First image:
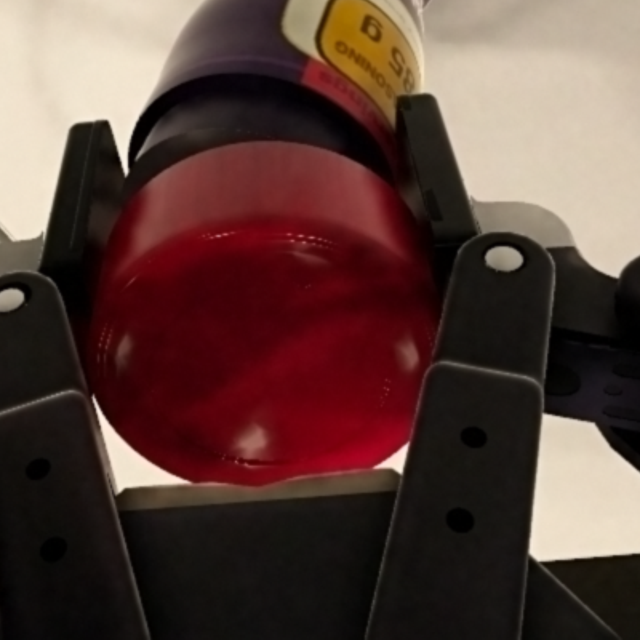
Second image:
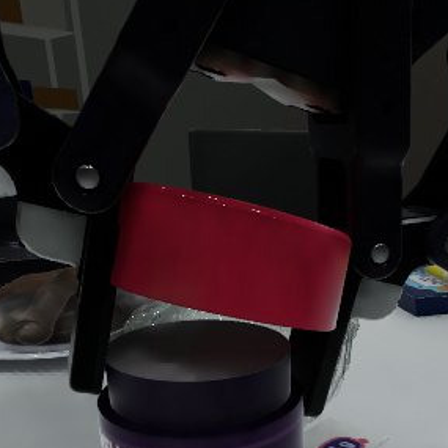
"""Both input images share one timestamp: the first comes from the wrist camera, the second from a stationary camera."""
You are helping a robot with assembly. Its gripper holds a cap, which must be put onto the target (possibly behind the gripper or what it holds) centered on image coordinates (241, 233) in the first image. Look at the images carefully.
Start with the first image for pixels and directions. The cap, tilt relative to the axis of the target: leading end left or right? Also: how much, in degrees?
Left, 11°
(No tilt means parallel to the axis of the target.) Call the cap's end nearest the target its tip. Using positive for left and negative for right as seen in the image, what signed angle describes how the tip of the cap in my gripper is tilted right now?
11°
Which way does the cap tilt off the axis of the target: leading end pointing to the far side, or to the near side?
Far side
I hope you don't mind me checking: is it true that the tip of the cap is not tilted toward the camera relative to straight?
Yes
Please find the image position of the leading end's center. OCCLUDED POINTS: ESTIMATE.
(266, 283)
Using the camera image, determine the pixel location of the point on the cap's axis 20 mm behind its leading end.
(268, 371)
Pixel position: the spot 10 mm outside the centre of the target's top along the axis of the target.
(225, 275)
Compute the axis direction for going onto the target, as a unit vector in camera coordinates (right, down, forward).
[0.23, -0.62, 0.75]
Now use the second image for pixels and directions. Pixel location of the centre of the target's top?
(199, 346)
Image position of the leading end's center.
(225, 305)
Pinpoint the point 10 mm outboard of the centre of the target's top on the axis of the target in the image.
(196, 303)
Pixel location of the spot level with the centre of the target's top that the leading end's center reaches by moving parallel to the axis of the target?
(227, 345)
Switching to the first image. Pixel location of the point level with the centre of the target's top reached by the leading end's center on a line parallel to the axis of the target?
(279, 241)
